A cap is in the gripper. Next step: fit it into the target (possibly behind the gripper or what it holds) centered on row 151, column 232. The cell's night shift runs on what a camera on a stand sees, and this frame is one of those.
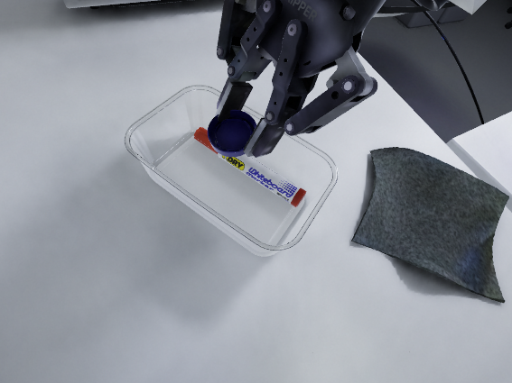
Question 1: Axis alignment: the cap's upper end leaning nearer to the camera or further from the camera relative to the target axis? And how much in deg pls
Nearer, 10.3 deg
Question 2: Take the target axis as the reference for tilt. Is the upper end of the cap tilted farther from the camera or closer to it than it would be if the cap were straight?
closer
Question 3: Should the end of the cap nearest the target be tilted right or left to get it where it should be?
left
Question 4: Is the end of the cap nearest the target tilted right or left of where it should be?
right
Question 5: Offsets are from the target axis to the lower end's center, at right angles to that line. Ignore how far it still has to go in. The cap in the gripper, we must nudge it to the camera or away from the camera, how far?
To the camera, 7 mm.
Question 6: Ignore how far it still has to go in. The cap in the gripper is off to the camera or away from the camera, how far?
Away from the camera, 7 mm.
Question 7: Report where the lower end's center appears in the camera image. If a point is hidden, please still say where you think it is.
[233, 136]
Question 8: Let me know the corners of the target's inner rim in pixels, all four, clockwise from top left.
[114, 138], [198, 79], [344, 164], [282, 258]
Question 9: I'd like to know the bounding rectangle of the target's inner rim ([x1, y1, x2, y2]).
[114, 79, 344, 258]
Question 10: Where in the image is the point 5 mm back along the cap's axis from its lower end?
[232, 133]
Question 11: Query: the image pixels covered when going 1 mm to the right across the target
1.1
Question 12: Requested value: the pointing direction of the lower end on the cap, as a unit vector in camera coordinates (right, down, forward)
[0.02, 0.42, 0.91]
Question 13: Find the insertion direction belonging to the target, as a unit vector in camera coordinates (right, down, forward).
[-0.11, 0.57, 0.81]
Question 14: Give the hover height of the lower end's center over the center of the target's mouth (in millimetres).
14 mm
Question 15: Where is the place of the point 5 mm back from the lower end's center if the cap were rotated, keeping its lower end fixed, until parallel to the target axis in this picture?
[233, 132]
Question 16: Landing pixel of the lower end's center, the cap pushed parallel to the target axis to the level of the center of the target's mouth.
[232, 146]
